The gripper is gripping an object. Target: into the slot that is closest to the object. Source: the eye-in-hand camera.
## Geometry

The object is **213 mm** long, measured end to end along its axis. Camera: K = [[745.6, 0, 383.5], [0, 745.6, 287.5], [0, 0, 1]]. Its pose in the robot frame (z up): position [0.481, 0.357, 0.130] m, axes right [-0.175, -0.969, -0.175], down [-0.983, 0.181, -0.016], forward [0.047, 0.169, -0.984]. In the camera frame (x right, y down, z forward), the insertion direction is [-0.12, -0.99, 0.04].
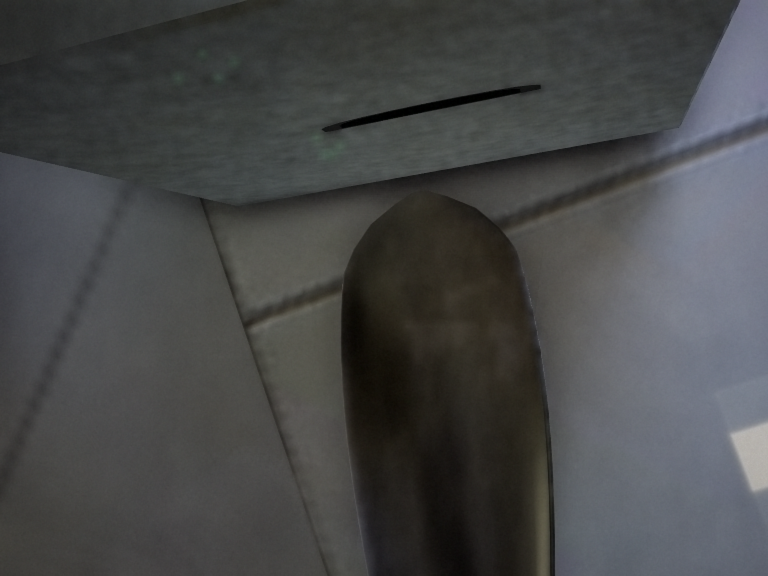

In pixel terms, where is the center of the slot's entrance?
(425, 107)
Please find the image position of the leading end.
(418, 193)
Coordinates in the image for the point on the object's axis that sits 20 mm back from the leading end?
(439, 380)
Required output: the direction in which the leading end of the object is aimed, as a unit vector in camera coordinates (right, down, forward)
[-0.10, -0.98, 0.17]
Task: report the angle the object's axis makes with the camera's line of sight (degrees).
73
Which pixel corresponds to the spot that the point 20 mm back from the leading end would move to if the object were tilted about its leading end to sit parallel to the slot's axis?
(442, 379)
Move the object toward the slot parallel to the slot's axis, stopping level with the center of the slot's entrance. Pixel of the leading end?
(405, 92)
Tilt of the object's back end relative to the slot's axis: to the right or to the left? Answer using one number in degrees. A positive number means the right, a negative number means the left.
-1
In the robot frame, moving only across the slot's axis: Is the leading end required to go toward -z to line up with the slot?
Yes
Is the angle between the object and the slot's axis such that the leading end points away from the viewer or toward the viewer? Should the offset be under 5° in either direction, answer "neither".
Away
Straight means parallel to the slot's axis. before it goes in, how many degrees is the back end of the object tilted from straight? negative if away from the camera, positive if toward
+8°
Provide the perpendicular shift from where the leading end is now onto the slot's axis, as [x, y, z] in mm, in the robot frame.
[-0.1, -1.3, -7.2]
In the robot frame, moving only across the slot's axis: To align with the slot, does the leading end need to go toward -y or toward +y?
-y
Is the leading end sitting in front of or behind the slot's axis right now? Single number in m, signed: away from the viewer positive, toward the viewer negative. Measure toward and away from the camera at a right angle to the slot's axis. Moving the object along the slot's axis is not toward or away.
-0.0070
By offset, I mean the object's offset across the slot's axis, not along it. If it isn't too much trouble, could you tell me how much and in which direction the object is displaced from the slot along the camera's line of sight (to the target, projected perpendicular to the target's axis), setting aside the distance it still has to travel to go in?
7.0 mm toward the camera
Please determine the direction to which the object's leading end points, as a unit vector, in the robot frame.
[0.99, -0.05, -0.14]
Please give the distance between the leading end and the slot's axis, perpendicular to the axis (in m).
0.0073
